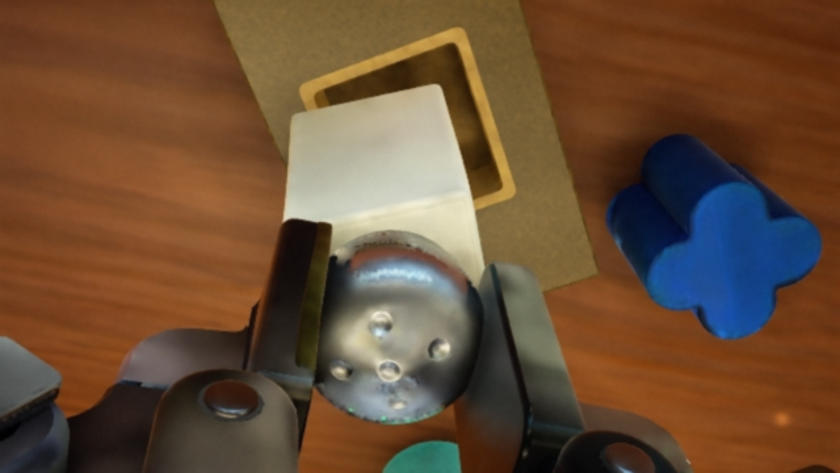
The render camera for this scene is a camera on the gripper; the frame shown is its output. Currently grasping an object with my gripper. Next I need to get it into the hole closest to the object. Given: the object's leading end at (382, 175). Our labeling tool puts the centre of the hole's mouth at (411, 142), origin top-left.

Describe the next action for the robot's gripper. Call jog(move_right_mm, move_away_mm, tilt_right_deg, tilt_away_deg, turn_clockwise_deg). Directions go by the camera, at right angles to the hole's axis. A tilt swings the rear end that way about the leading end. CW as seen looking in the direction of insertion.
jog(6.7, -3.7, -1, 2, -8)
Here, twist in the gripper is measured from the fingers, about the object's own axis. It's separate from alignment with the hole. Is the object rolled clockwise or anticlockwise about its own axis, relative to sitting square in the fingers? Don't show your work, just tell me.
Anticlockwise
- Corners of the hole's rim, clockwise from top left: (311, 92), (456, 40), (505, 189), (369, 235)
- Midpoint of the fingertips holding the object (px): (394, 305)
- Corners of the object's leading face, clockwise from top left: (289, 112), (440, 81), (469, 233), (328, 262)
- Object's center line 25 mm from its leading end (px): (385, 216)
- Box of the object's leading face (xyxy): [289, 81, 469, 262]
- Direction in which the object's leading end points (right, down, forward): [-0.06, -0.37, 0.93]
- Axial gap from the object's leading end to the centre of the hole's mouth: 10 mm
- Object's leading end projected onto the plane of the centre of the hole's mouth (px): (382, 160)
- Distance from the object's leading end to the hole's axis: 8 mm
